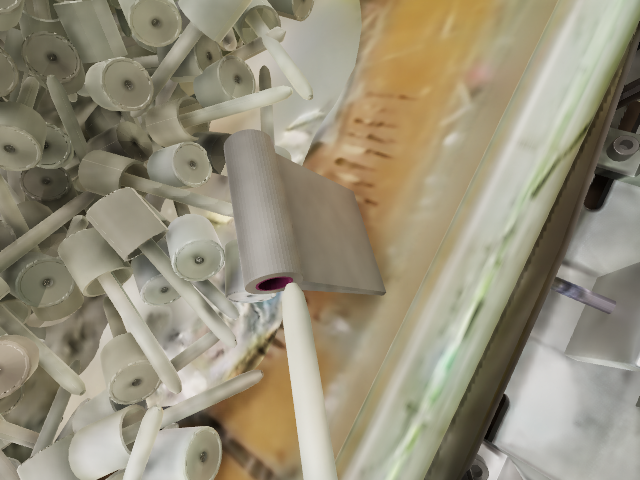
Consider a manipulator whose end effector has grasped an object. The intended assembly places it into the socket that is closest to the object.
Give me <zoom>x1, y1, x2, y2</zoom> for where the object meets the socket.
<zoom>180, 190, 390, 400</zoom>
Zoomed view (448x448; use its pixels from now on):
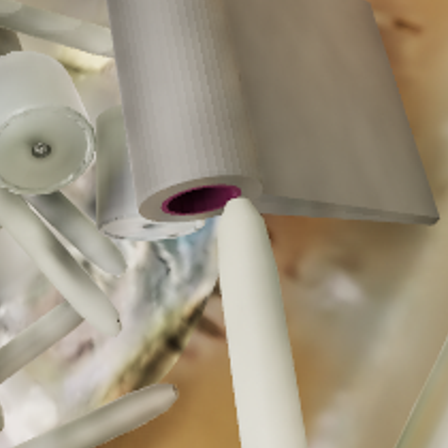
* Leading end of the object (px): (237, 198)
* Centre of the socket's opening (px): (201, 200)
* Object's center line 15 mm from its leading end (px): (258, 341)
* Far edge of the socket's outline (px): (204, 211)
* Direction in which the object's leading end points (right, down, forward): [-0.18, -0.86, 0.47]
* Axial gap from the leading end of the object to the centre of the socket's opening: 2.7 mm
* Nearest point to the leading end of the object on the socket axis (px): (205, 222)
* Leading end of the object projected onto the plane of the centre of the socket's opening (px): (232, 175)
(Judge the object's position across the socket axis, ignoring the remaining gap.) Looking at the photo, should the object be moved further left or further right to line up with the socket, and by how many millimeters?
Further left, 3.8 mm
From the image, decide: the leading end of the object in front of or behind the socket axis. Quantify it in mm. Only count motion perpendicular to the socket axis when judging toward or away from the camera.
5.9 mm in front
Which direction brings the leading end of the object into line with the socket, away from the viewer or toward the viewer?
Away
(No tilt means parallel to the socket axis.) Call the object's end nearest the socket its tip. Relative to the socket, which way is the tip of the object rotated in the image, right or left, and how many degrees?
Right, 3.0 degrees
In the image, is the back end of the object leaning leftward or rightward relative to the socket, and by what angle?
Leftward, 3.0°
